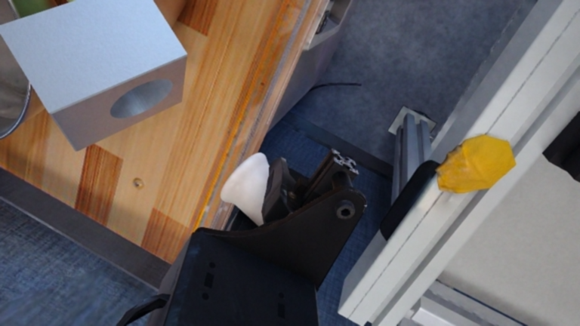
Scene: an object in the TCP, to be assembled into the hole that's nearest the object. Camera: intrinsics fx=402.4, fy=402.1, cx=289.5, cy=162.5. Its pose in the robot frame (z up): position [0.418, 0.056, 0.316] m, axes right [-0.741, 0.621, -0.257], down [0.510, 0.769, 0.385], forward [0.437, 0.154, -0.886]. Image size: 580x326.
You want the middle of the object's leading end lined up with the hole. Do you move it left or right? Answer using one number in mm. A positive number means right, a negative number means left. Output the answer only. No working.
-20.3
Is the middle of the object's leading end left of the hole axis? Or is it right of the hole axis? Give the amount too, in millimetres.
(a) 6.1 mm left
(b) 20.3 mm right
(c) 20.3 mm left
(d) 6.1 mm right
b
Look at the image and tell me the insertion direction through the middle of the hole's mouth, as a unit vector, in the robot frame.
[0.00, -0.97, -0.24]
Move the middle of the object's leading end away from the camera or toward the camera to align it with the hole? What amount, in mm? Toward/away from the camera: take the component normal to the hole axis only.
toward, 12.0 mm
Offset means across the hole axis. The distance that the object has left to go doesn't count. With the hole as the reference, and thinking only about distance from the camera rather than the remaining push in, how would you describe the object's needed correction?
Closer to the camera
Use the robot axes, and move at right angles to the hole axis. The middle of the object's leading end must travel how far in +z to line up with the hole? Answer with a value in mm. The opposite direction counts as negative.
21.0
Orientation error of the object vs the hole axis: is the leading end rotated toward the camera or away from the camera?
away
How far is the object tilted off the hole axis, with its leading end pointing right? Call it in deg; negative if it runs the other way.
-15
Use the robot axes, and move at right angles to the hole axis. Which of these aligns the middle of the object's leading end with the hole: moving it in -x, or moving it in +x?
+x
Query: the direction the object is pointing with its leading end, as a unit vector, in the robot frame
[0.31, -0.92, -0.23]
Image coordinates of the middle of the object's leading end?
[241, 175]
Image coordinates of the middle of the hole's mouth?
[142, 99]
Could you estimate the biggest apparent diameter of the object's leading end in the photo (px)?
62 px
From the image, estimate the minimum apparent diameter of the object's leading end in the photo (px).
16 px
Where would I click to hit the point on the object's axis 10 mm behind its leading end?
[255, 188]
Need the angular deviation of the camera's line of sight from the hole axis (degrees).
69 degrees
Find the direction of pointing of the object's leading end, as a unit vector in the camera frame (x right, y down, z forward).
[-0.75, -0.64, 0.20]
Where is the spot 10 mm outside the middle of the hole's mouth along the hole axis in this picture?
[153, 117]
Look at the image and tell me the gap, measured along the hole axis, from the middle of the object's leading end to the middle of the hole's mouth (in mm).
53.2 mm
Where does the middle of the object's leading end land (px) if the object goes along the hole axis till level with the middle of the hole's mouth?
[184, 86]
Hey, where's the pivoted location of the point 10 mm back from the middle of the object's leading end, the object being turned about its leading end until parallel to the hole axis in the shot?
[252, 192]
